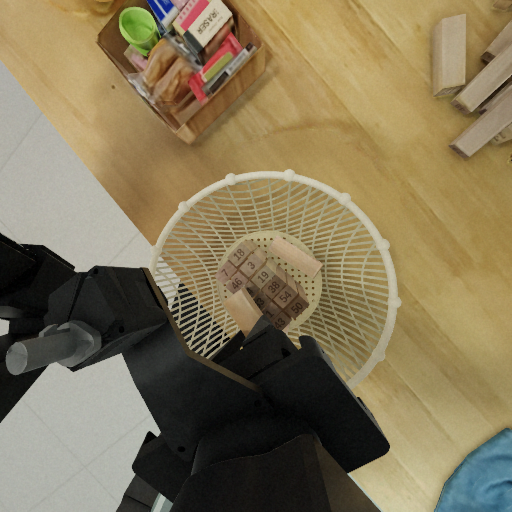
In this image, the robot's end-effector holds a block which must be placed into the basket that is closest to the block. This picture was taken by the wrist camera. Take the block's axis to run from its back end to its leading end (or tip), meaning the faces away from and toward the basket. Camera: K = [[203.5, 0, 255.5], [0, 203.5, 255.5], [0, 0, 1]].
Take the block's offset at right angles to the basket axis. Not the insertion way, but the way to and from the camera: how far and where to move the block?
18.6 mm closer to the camera

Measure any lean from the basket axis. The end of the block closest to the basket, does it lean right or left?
It leans right.

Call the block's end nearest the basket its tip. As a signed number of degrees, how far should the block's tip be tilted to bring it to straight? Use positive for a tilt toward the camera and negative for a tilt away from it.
+5.9°

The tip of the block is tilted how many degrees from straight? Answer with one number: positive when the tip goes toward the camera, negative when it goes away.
-5.9°
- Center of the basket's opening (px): (263, 301)
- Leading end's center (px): (255, 321)
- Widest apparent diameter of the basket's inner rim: 244 px
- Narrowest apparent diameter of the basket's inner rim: 233 px
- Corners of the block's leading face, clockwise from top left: (226, 299), (244, 286), (284, 345), (265, 357)
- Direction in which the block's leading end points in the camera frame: [0.17, 0.00, 0.98]

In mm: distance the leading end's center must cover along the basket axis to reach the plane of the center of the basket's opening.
Unclear at this size: about 0 to 11 mm. A closer look would help.
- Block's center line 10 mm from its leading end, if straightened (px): (253, 326)
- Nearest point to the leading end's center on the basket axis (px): (262, 304)
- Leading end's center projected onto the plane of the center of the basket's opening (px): (255, 318)
